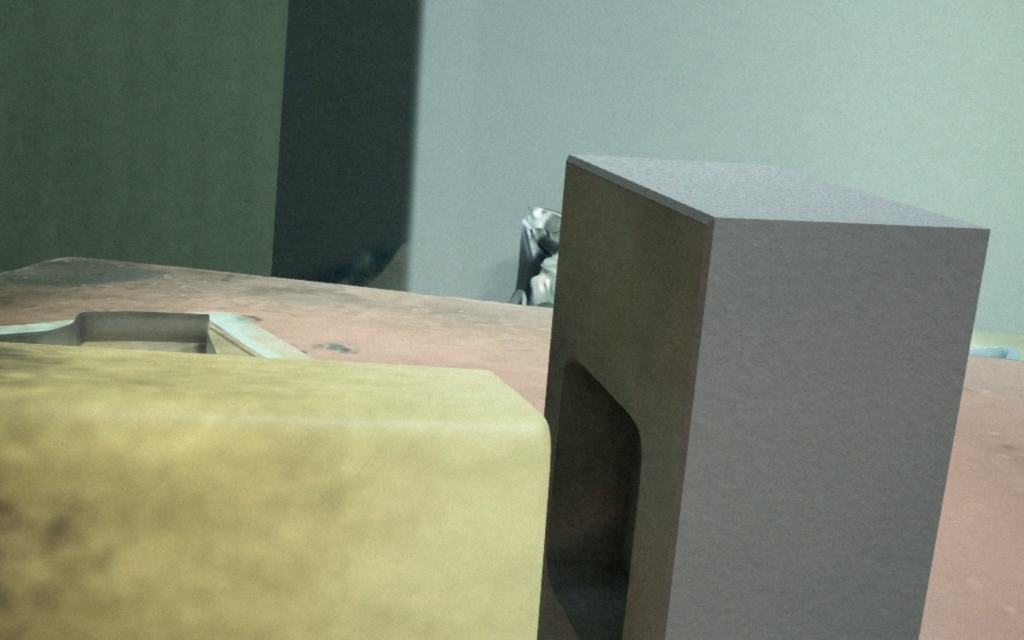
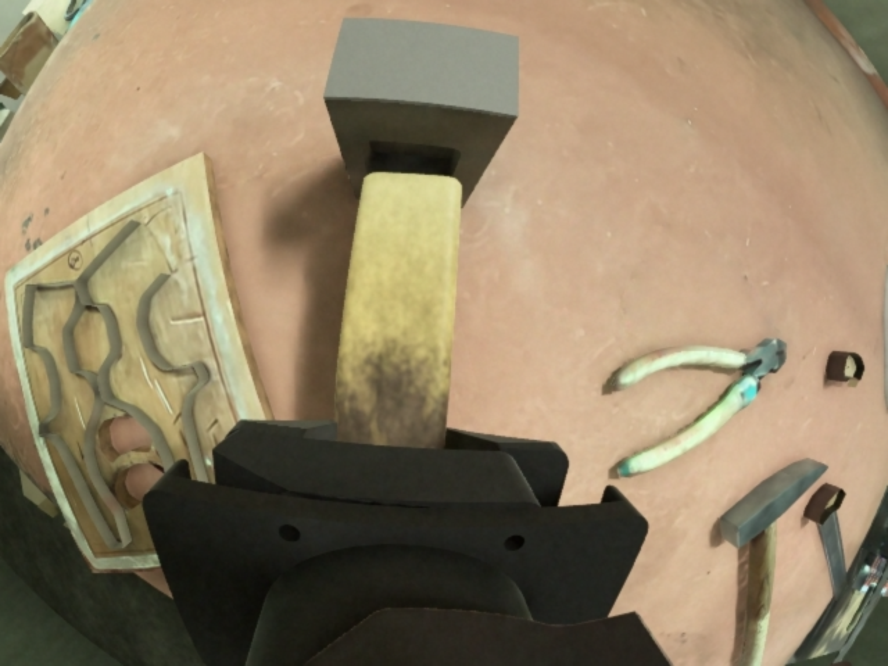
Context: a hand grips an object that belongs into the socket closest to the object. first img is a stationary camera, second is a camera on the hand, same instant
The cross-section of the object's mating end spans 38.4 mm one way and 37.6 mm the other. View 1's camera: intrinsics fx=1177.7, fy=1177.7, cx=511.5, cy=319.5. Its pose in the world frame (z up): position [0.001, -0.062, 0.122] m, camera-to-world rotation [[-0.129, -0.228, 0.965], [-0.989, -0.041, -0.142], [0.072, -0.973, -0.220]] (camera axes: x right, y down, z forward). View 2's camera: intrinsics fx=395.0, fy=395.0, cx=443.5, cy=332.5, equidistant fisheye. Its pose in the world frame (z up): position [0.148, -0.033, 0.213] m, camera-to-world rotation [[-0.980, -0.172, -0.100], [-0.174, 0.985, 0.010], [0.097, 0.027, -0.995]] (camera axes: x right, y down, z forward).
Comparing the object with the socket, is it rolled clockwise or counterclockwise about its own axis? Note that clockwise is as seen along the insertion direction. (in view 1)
counterclockwise

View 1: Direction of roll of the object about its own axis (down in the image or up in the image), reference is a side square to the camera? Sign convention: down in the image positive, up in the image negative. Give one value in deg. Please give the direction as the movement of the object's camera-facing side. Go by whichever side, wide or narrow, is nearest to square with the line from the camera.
16

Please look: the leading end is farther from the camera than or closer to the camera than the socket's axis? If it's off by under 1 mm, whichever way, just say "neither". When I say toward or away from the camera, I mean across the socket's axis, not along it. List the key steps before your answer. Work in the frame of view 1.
View 1: leading end at [516, 519], socket at [588, 512]
View 2: leading end at [415, 189], socket at [409, 163]
Let g be the gap along the axis, d the offset away from view 1's camera, and s the offset downward in view 1
s ≈ 0.8 mm
In view 1 it looks 10.1 mm out along the axis: 0.95 g + 0.3 d = 10.1
In view 2 it looks 3.4 mm across the axis (right is positive): -0.91 d + 0.41 s = 3.4
Solving: g = 11.7 mm, d = -3.4 mm
Answer: closer

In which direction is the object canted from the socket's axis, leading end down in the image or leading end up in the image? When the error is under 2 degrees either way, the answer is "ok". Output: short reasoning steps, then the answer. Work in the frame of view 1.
Leading end at [516, 519]
50 mm back along its center line: [144, 518]
If it were straight, that would be at [144, 527]
The difference has a component of 9.5 px up in the image
At about 7.78 px/mm, that's 9.5 / 7.78 = 1.2 mm
Its back end leans asin(1.2 / 50) = 1° that way, so its leading end points down in the image
Answer: ok

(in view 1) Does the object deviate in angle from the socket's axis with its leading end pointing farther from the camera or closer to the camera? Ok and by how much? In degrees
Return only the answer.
0 degrees

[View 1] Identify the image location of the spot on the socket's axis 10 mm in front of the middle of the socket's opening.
[521, 513]

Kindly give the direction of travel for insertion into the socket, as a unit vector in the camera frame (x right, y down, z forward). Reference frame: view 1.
[0.97, 0.02, 0.24]

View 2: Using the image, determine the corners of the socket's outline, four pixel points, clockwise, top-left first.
[360, 139], [463, 149], [449, 183], [367, 176]

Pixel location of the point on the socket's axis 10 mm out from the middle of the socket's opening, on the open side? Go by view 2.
[407, 185]

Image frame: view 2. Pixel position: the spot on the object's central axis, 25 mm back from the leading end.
[409, 248]

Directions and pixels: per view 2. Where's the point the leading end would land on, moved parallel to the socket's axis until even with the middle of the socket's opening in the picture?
[418, 163]

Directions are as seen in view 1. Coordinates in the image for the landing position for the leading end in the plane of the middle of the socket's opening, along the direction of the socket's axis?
[595, 518]
